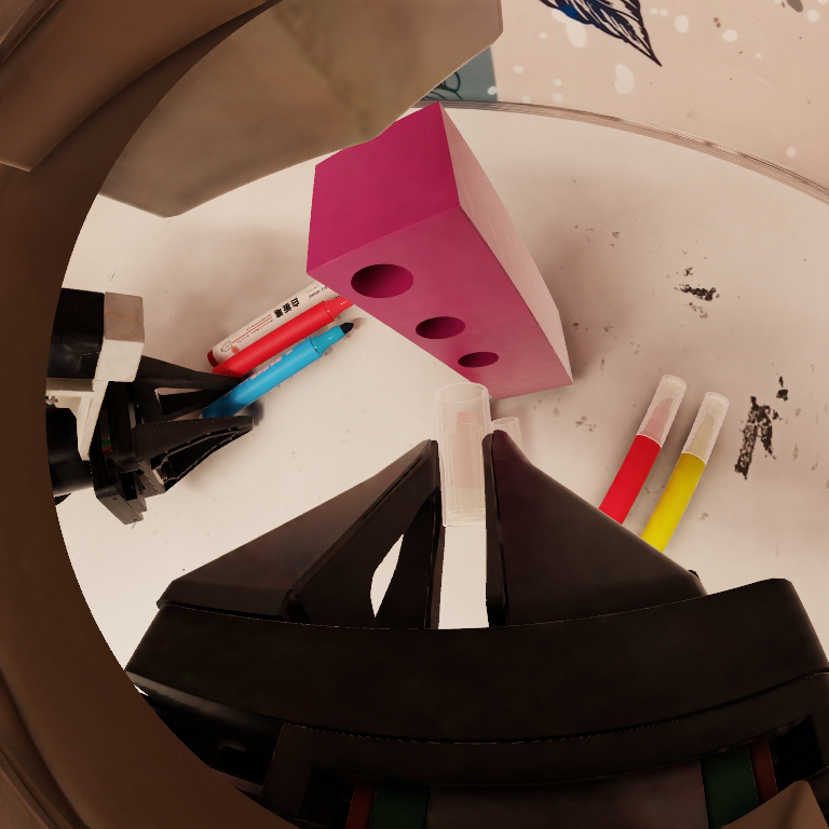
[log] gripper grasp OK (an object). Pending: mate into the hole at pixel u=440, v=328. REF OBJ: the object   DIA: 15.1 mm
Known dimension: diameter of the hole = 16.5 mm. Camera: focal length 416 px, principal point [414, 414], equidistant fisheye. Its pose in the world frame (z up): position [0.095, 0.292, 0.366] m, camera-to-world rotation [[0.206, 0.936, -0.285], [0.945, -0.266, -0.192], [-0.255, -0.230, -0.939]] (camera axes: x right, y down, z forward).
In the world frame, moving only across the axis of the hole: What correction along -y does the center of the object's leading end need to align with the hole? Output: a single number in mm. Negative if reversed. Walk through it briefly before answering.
Move right ≈ -4.1 mm, along [0.14, 0.98, -0.14]
Move to the far side ≈ 11.4 mm, along [-0.02, -0.14, -0.99]
y: -4.1 × 0.98 + 11.4 × -0.14 = -5.6 mm
So: 5.6

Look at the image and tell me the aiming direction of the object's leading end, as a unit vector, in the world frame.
[-0.98, 0.15, -0.10]

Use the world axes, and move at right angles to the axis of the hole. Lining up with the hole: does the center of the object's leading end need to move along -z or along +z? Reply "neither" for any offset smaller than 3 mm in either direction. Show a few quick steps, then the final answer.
Move right ≈ -4.1 mm, along [0.14, 0.98, -0.14]
Move to the far side ≈ 11.4 mm, along [-0.02, -0.14, -0.99]
z: -4.1 × -0.14 + 11.4 × -0.99 = -10.7 mm
So: -z

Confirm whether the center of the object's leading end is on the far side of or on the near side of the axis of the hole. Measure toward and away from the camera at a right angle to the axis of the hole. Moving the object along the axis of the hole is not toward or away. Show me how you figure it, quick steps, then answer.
Leading end at [461, 393], hole at [440, 328]
Gap along the axis ≈ 26.3 mm
Pushed straight in, it lands at [451, 310]
Its miss has a component of 16.6 px to the near side
Scale that way ≈ 1.45 px/mm
Offset = 16.6 / 1.45 = 11.4 mm
So: Near side

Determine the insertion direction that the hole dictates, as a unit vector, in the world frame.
[-0.99, 0.14, 0.00]

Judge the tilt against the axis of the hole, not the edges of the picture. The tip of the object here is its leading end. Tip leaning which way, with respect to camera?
Away from the camera.

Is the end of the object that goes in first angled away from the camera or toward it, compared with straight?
away

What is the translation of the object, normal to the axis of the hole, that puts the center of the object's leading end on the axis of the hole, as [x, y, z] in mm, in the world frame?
[-0.8, -5.6, -10.8]

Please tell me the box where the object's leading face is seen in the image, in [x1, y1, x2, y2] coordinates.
[434, 381, 487, 403]

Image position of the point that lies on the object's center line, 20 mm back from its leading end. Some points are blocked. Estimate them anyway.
[466, 462]

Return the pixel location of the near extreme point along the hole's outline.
[438, 316]

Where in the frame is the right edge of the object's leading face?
[487, 390]

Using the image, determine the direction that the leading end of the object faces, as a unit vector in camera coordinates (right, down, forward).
[-0.04, -0.94, 0.34]

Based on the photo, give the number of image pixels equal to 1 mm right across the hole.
3.1

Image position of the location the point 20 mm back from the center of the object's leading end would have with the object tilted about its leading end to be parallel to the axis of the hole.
[468, 463]

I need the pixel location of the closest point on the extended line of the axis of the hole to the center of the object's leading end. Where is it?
[448, 405]
